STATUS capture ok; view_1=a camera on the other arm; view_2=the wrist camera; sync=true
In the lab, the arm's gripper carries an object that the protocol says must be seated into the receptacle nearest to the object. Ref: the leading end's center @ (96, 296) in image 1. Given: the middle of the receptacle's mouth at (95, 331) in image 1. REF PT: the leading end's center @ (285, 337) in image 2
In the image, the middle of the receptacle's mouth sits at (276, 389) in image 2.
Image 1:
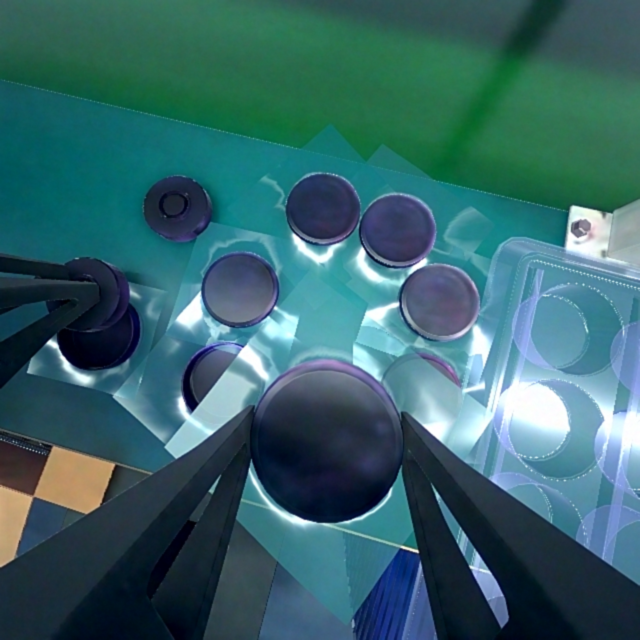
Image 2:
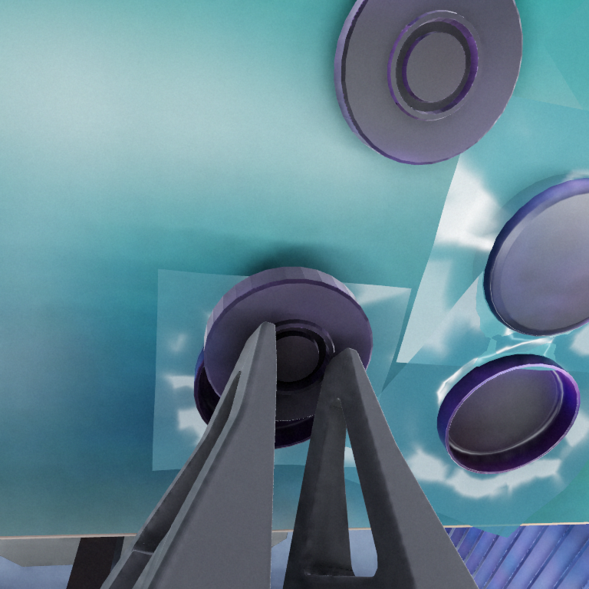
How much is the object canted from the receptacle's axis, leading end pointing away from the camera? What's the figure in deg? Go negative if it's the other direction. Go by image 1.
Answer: 0
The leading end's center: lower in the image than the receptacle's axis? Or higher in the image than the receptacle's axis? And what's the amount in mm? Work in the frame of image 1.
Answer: Higher, 27.5 mm
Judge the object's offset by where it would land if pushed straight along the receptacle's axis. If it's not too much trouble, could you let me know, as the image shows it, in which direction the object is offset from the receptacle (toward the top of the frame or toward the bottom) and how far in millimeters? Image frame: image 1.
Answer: Toward the top of the frame, 27.5 mm
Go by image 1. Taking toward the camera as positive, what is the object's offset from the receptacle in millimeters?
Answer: 2.0 mm
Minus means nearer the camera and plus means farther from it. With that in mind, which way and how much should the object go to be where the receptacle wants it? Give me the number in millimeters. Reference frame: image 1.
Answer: +2.0 mm
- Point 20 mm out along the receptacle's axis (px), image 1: (68, 330)
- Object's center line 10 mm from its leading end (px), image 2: (290, 354)
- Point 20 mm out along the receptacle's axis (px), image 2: (282, 426)
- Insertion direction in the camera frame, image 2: [-0.15, -0.44, 0.88]
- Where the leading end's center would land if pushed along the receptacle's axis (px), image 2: (283, 327)
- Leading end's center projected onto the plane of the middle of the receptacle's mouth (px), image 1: (104, 297)
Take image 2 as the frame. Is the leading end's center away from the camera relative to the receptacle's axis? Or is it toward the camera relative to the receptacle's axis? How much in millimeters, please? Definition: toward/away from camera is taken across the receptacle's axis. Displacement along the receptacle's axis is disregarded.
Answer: Toward, 26.5 mm
